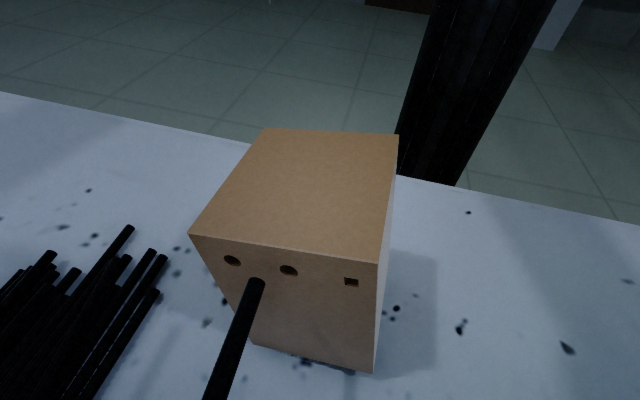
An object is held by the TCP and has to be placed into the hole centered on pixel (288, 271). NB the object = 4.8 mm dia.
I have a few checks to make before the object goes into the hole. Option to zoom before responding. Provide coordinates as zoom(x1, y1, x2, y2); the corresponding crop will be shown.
zoom(160, 180, 380, 400)
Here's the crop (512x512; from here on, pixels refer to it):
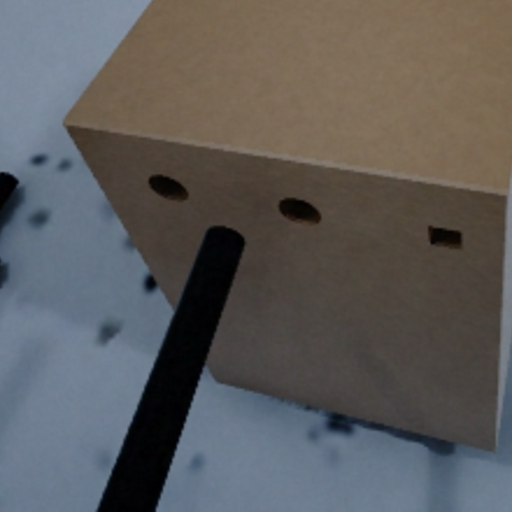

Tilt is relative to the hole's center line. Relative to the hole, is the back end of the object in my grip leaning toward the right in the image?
Yes

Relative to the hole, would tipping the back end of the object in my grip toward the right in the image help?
No

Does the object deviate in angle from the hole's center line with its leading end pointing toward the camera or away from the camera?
away

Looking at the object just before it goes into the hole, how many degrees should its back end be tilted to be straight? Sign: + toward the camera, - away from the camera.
-7.0°

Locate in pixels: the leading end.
(224, 239)

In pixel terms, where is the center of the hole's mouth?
(299, 212)

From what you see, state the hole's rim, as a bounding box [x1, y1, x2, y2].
[278, 198, 321, 225]

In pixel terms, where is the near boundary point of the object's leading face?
(229, 227)

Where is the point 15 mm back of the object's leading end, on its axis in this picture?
(179, 364)

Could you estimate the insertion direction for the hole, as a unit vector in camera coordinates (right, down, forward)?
[0.26, -0.68, 0.69]

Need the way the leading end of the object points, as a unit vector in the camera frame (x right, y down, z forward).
[0.15, -0.63, 0.77]

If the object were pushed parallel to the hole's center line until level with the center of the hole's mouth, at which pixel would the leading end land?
(245, 194)
